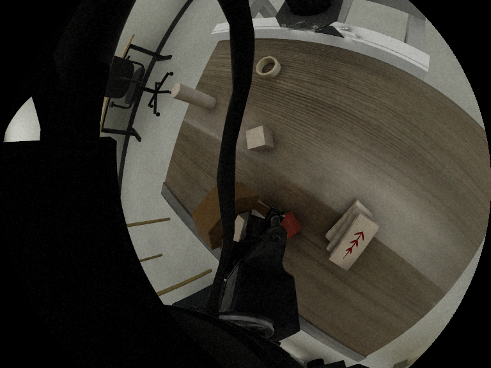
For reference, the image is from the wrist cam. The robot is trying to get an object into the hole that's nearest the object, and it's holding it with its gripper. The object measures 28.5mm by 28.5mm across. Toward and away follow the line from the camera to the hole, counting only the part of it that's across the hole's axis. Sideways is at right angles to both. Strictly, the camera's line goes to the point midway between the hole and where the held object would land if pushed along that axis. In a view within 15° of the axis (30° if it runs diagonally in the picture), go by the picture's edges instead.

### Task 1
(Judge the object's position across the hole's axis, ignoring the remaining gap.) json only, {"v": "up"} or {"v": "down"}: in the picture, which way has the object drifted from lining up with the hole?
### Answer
{"v": "up"}
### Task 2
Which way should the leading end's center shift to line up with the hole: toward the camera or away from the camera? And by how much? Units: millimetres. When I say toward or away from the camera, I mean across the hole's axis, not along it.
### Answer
Hard to tell from this view: somewhere between 12.0 mm toward and 0.0 mm. I'd look again from closer, or from another side.
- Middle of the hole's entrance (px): (235,223)
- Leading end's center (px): (241,221)
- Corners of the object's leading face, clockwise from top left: (237,214), (254,209), (244,228), (228,235)
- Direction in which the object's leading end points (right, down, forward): [-0.69, -0.53, 0.49]
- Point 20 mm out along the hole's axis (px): (249,235)
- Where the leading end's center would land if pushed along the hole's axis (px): (239,220)
